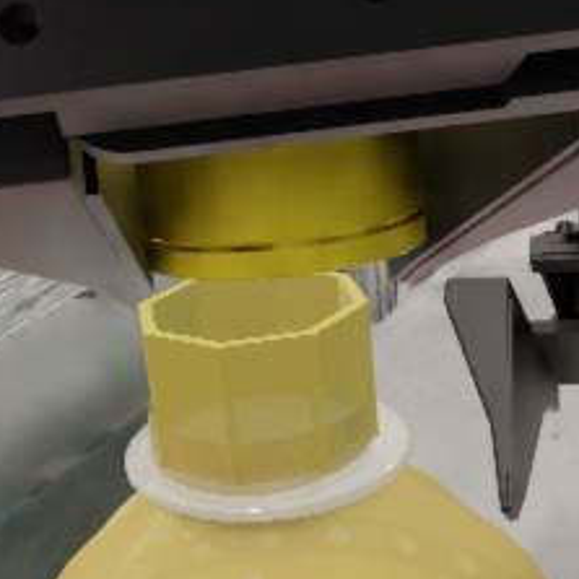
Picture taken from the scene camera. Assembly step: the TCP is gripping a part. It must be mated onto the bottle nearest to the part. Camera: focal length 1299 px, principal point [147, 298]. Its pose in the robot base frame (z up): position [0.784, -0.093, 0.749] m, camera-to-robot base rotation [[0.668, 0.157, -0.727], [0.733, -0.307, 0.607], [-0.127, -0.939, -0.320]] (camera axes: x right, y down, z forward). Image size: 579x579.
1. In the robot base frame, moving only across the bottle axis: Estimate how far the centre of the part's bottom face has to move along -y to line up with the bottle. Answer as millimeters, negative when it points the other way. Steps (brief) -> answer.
Move right ≈ -4.4 mm, along [0.71, 0.70, 0.00]
Move to the far side ≈ -4.5 mm, along [-0.70, 0.71, 0.00]
y: -4.4 × 0.7 + -4.5 × 0.71 = -6.3 mm
Answer: 6.3
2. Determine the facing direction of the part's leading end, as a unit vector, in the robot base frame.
[0.07, -0.08, -0.99]
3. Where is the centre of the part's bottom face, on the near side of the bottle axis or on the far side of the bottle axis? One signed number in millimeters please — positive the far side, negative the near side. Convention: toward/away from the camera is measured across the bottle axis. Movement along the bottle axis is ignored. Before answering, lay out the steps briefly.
Leading end at [283, 248], bottle at [249, 302]
Gap along the axis ≈ 4.5 mm
Pushed straight on, it lands at [287, 286]
Its miss has a component of 12.9 px to the far side
Scale that way ≈ 2.9 px/mm
Offset = 12.9 / 2.9 = 4.4 mm
Answer: 4.4
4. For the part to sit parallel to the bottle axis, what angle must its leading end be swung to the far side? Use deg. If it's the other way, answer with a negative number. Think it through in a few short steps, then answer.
Leading end at [283, 248]
10 mm back along its center line: [275, 161]
If it were straight, that would be at [275, 162]
The difference has a component of 2.3 px to the far side
At about 2.09 px/mm, that's 2.3 / 2.09 = 1.1 mm
Its top leans asin(1.1 / 10) = 6° that way, so its leading end points to the near side
Answer: 6
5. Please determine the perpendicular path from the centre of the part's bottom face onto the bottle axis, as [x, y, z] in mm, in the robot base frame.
[0.0, -6.3, 0.0]
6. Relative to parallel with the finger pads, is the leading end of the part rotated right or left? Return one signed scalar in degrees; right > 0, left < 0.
0
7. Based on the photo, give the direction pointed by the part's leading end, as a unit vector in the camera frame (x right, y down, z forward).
[0.12, 0.97, 0.22]
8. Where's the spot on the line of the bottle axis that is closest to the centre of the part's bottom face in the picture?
[245, 264]
